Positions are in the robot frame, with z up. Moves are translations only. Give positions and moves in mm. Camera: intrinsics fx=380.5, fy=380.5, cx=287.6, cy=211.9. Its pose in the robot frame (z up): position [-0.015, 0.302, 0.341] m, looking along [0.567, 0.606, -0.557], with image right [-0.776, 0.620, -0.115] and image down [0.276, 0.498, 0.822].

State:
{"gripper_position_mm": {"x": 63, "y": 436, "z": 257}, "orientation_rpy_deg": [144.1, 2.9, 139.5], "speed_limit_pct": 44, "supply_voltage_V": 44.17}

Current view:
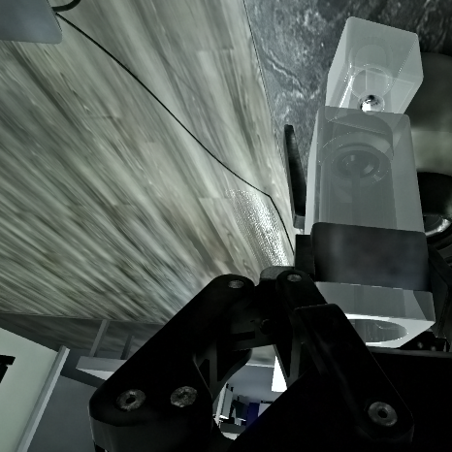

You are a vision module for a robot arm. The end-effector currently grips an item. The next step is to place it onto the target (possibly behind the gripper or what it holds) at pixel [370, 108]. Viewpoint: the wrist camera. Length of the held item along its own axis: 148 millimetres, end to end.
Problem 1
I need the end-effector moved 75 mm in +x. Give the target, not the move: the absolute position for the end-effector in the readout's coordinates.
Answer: {"x": 138, "y": 436, "z": 257}
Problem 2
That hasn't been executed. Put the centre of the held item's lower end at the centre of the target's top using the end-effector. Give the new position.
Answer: {"x": 56, "y": 442, "z": 229}
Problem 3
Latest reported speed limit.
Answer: 44%
